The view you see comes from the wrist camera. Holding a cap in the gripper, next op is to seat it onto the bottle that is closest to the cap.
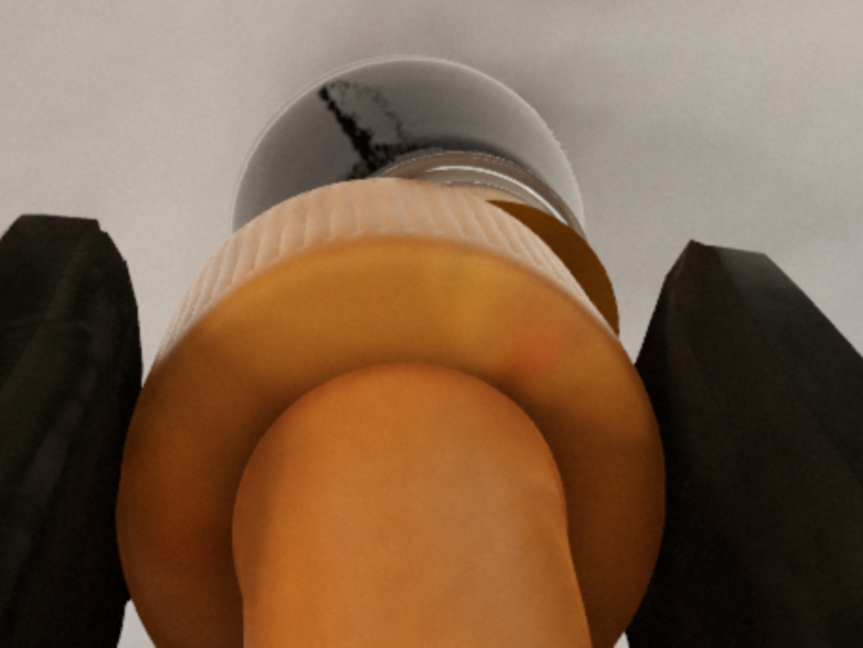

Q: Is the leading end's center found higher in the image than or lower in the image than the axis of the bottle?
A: higher
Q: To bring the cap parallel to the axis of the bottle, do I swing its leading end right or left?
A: left
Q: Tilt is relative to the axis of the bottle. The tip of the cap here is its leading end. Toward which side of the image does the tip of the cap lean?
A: Right
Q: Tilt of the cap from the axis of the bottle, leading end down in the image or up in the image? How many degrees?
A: up, 2°
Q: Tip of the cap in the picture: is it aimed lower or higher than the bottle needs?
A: higher
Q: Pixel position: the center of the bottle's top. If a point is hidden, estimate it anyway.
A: [488, 335]
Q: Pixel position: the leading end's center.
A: [384, 395]
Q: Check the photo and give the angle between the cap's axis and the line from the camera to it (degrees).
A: 19°
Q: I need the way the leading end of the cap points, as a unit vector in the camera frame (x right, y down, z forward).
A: [-0.12, -0.13, 0.98]
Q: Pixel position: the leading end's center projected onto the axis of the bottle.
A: [538, 399]
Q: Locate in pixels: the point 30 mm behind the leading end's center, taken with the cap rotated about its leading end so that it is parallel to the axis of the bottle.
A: [441, 596]
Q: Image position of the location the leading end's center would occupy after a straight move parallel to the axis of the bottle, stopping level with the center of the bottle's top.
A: [366, 330]
